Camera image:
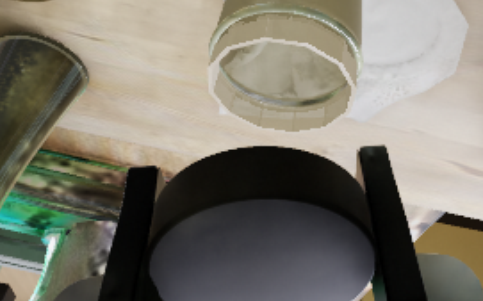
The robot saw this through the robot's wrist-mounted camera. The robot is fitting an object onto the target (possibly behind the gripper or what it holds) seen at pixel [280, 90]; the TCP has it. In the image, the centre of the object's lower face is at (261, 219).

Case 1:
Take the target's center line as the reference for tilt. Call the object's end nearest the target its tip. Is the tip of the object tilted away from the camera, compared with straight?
Yes

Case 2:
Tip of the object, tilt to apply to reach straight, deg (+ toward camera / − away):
13°

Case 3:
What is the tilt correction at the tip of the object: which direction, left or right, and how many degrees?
Right, 8°

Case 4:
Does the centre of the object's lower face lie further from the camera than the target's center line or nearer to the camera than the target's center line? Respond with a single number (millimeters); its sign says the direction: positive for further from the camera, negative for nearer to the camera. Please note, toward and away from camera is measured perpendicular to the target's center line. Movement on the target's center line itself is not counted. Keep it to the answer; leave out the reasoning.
-0.4
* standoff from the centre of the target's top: 39.3 mm
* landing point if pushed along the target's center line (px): (281, 90)
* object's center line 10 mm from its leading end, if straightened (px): (255, 262)

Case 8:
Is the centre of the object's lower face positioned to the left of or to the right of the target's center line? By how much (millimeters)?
right, 0.5 mm
